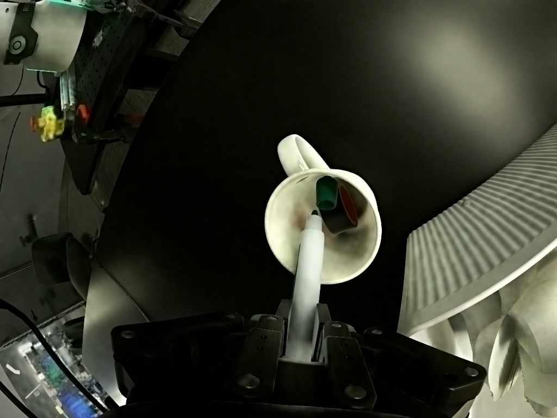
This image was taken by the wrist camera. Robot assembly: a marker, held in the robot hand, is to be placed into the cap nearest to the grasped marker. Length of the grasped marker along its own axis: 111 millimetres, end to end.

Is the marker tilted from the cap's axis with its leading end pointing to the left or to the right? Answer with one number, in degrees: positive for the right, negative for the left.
-0.9
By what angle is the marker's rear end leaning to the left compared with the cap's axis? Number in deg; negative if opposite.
-0.9
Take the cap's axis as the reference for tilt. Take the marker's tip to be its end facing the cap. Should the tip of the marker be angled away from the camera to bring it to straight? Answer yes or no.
no
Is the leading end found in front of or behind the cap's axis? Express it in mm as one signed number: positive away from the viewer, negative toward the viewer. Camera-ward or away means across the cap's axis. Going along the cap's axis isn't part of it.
-5.5
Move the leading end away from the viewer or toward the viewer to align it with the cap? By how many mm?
Away, 5.5 mm
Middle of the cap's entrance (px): [326, 205]
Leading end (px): [315, 210]
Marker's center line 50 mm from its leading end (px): [308, 271]
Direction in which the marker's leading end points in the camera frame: [0.16, -0.81, 0.56]
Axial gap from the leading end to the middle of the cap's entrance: 9.9 mm
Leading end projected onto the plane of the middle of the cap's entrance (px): [316, 200]
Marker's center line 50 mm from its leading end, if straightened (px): [307, 272]
